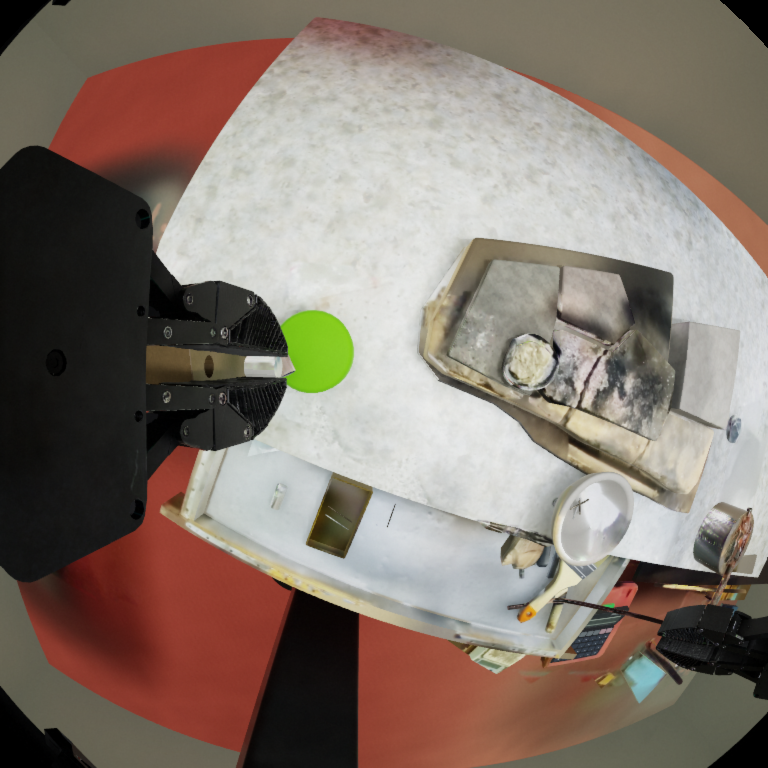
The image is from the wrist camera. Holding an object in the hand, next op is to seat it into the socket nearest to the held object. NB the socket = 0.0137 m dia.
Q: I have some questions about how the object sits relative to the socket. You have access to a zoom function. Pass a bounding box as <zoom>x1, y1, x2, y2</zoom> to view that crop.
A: <zoom>190, 310, 330, 450</zoom>
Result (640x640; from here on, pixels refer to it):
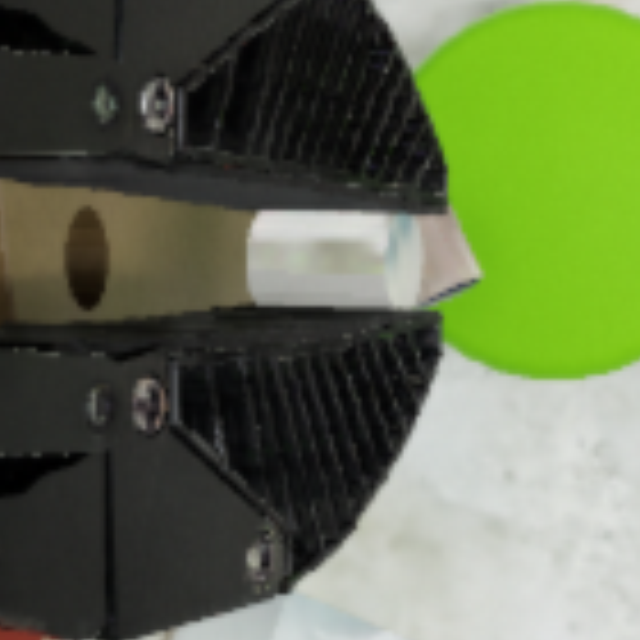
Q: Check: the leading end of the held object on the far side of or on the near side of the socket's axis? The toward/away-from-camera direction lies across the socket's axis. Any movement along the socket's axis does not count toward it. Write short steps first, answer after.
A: Leading end at (266, 259), socket at (87, 258)
Gap along the axis ≈ 26.4 mm
Pushed straight in, it lands at (79, 263)
Its miss has a component of 8.1 px to the near side
Scale that way ≈ 3.23 px/mm
Offset = 8.1 / 3.23 = 2.5 mm
Answer: Near side
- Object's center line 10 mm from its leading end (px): (338, 260)
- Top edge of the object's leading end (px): (266, 206)
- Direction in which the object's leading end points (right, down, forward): [-1.00, -0.03, 0.07]
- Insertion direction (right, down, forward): [-1.00, 0.01, -0.05]
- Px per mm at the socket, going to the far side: 3.2
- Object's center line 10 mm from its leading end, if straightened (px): (341, 257)
